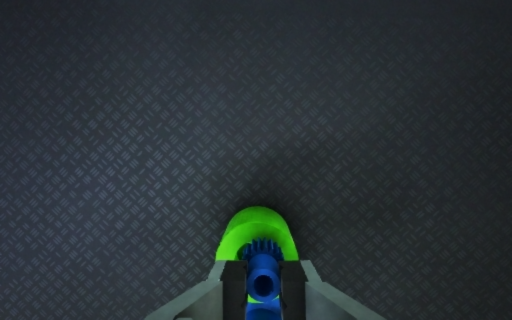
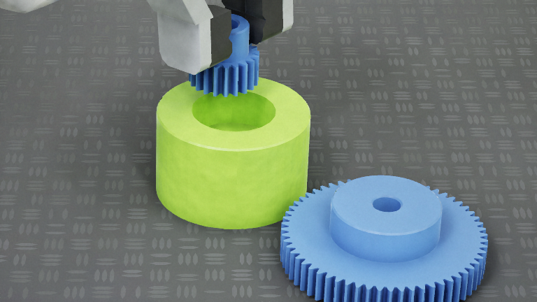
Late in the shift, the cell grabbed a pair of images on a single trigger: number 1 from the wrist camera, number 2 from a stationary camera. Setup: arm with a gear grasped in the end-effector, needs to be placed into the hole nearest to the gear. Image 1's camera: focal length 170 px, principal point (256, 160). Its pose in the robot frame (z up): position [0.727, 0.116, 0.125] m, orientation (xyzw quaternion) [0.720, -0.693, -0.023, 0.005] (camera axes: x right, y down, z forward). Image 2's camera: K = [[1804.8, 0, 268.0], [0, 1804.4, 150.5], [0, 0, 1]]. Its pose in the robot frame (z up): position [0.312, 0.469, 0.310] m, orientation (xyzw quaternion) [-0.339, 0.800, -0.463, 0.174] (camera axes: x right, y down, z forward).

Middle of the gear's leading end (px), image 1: (262, 256)
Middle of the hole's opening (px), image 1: (256, 263)
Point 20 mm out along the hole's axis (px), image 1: (255, 291)
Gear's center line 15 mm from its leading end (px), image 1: (263, 276)
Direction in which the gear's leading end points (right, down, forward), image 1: [0.02, -0.03, 1.00]
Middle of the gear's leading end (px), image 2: (223, 80)
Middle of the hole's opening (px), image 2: (233, 110)
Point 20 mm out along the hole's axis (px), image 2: (235, 54)
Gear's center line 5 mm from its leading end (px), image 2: (223, 66)
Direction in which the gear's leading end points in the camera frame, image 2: [-0.03, 0.86, 0.50]
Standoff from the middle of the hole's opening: 6.4 mm
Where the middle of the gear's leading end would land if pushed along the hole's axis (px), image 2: (223, 98)
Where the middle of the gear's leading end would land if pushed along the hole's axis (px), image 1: (262, 250)
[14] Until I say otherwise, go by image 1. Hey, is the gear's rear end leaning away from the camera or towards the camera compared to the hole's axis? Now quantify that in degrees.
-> 1° towards
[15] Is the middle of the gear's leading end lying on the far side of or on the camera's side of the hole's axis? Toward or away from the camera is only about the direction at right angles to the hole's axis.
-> Camera's side
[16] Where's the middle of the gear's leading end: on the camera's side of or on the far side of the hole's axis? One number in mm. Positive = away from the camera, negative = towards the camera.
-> -7.8
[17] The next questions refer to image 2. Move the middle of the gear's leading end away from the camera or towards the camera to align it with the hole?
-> Towards
